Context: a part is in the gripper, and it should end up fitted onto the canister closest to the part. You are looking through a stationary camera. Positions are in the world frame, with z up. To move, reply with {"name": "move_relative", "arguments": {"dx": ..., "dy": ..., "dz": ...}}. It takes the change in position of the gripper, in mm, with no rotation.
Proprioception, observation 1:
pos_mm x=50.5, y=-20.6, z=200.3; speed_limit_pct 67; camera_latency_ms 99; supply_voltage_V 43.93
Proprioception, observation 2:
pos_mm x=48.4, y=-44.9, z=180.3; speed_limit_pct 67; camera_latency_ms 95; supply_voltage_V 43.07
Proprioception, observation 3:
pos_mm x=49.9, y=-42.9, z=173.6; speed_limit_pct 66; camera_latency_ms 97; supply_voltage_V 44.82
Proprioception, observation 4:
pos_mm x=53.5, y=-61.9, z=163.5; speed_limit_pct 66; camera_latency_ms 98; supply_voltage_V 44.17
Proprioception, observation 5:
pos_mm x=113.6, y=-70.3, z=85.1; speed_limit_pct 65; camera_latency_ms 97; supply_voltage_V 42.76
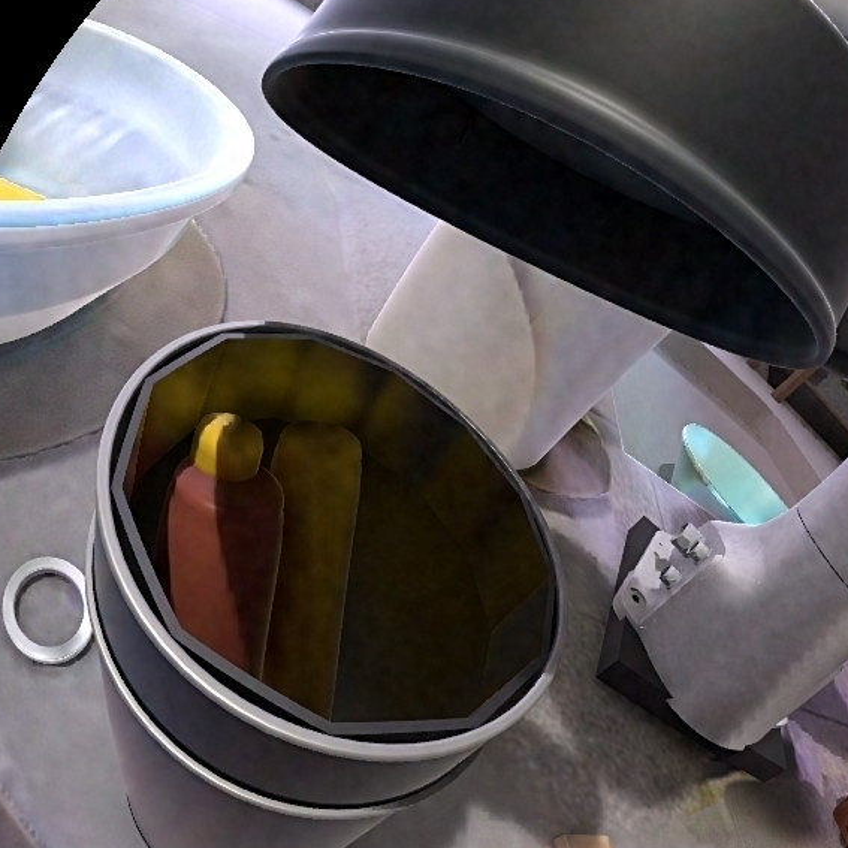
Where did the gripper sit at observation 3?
x=49.9, y=-42.9, z=173.6

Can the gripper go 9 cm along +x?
{"name": "move_relative", "arguments": {"dx": 90.0, "dy": 0.0, "dz": 0.0}}

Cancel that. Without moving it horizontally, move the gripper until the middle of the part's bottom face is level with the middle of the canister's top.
{"name": "move_relative", "arguments": {"dx": 0.0, "dy": 0.0, "dz": -42.3}}
